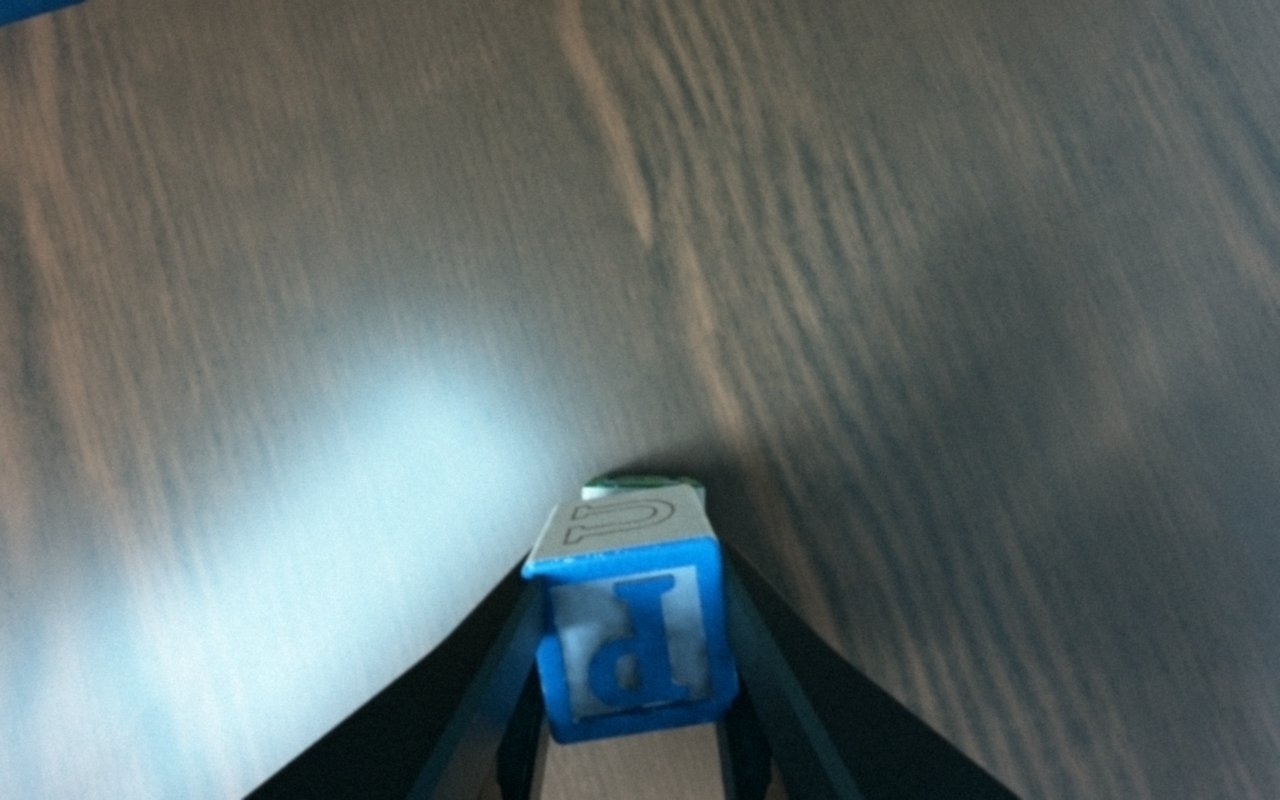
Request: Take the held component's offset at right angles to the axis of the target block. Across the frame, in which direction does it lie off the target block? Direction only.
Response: left

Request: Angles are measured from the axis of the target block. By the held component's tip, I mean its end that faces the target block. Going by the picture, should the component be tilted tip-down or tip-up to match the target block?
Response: tip-down

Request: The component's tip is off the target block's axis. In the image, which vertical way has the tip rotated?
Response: Up

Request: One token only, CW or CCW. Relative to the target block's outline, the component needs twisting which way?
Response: CW

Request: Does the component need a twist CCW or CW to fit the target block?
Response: It needs a 9° twist CW.

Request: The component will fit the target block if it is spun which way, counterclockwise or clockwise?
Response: clockwise
